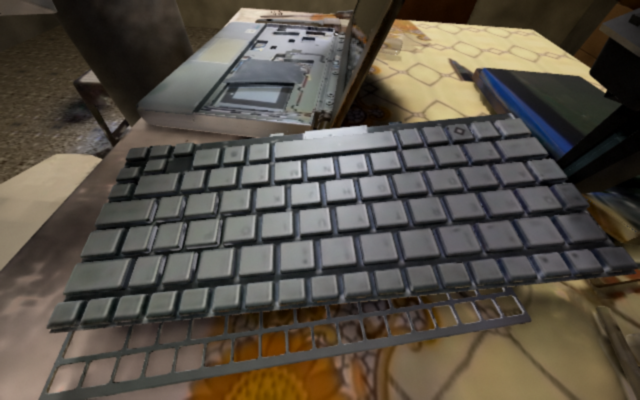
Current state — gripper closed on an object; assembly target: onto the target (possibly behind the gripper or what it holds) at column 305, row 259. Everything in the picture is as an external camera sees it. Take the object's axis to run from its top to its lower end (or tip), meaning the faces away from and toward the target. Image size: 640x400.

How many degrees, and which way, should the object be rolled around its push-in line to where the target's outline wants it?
3° counterclockwise.
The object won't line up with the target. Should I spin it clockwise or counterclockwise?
Spin it 3° counterclockwise.
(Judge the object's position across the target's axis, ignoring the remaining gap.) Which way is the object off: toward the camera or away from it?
Away from the camera, 17 mm.
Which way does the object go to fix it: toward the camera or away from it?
Toward the camera, 17 mm.
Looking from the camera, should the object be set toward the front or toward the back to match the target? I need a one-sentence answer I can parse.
It should be set toward the front.
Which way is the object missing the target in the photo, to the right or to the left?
It's missing it to the right.
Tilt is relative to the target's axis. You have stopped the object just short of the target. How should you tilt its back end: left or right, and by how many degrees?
Right, 5°
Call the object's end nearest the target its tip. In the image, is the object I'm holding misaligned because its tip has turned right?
Yes
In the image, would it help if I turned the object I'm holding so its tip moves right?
No
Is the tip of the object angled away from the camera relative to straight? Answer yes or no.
yes
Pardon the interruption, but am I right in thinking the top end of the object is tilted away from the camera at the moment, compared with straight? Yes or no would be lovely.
No
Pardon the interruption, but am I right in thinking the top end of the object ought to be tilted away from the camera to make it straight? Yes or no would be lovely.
Yes
